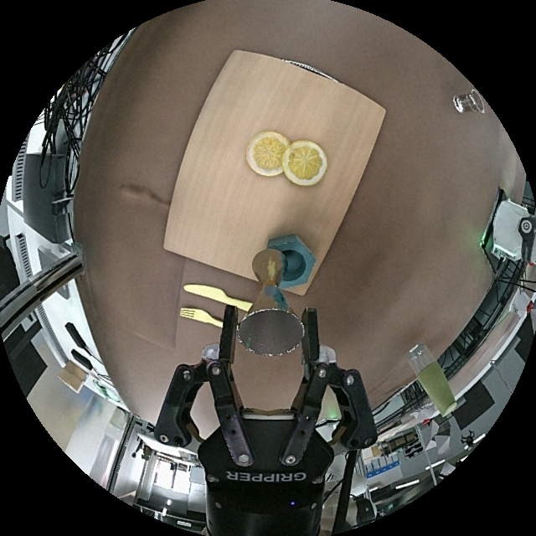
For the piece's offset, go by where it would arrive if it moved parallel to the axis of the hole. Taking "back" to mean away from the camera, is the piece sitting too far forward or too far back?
too far forward

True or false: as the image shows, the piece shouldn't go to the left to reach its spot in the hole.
True

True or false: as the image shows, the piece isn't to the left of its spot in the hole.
False

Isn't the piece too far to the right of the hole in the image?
No
